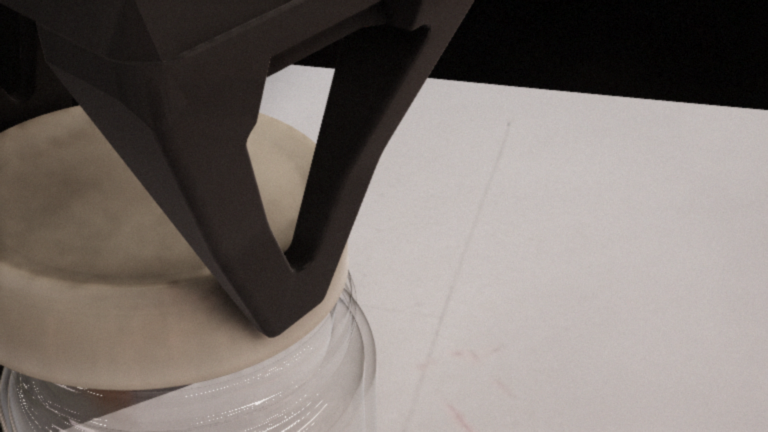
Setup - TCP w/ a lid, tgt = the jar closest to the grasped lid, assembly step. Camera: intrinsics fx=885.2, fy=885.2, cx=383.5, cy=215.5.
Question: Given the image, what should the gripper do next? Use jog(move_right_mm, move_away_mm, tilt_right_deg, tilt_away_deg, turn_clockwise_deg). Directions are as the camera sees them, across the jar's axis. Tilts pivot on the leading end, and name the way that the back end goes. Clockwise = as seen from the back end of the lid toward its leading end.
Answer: jog(5.0, -4.6, -4, 3, 0)
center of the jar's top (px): (183, 284)
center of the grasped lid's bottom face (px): (155, 255)
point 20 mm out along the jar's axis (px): (172, 205)
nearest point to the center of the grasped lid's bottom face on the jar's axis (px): (180, 263)
